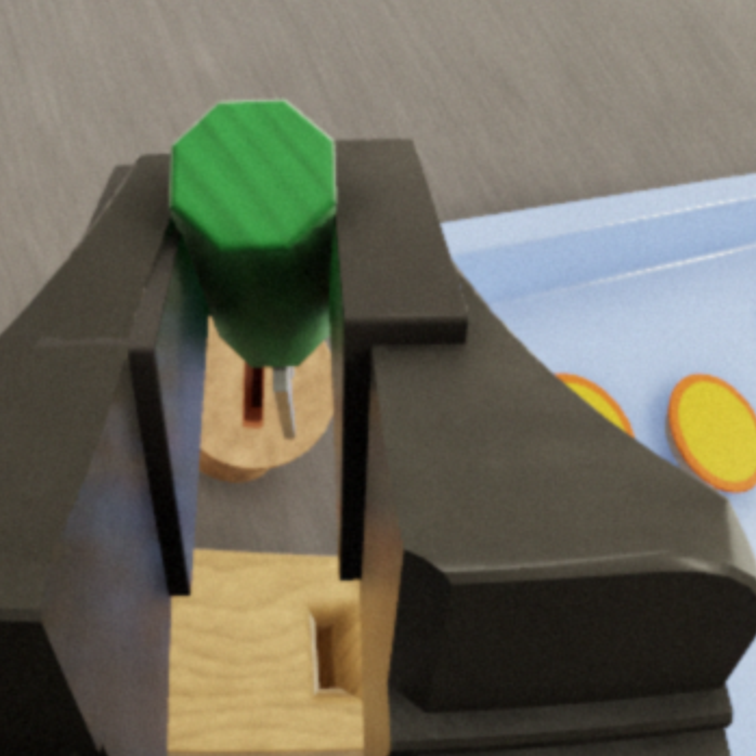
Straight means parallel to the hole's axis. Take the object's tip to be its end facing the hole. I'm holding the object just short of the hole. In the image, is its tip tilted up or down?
Down
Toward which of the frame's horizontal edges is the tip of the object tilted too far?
Toward the bottom edge
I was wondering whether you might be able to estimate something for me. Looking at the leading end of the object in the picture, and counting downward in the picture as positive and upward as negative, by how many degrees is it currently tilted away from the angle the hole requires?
+15°
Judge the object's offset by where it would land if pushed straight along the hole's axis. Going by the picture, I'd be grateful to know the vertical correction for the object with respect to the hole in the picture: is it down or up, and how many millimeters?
Up, 1.7 mm
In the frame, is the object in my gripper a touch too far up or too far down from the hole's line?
down
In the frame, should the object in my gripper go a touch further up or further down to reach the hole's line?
up
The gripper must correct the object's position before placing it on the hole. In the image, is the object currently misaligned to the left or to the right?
To the right
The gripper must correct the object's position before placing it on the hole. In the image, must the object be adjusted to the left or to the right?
To the left
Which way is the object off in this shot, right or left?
It's off to the right.
